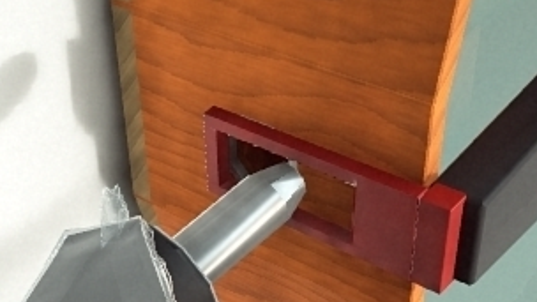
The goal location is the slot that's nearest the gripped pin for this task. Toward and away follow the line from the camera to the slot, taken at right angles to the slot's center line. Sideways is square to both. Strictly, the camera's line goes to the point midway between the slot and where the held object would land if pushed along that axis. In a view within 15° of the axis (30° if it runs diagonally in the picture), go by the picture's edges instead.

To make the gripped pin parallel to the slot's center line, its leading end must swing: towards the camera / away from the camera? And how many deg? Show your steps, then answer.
If it were straight, the gripped pin would be seen about 50° from end-on
It's seen about 68° from end-on
Its back end leans 68 - 50 = 18° away from the camera, so its leading end points towards the camera
Answer: Away, 18°
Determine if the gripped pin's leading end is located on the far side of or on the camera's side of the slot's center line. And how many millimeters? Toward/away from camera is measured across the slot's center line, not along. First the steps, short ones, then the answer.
Leading end at (293, 176), slot at (283, 185)
Gap along the axis ≈ 8.5 mm
Pushed straight in, it lands at (328, 146)
Its miss has a component of 59.5 px towards the camera
Scale that way ≈ 4.44 px/mm
Offset = 59.5 / 4.44 = 13.4 mm
Answer: Camera's side, 13.4 mm
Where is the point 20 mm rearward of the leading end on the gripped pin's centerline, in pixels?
(188, 263)
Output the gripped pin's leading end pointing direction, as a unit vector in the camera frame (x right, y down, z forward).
[0.76, -0.62, 0.19]
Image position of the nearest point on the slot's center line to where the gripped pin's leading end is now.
(250, 214)
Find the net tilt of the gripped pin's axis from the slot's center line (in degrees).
18°
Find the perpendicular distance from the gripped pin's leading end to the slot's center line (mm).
13.4 mm
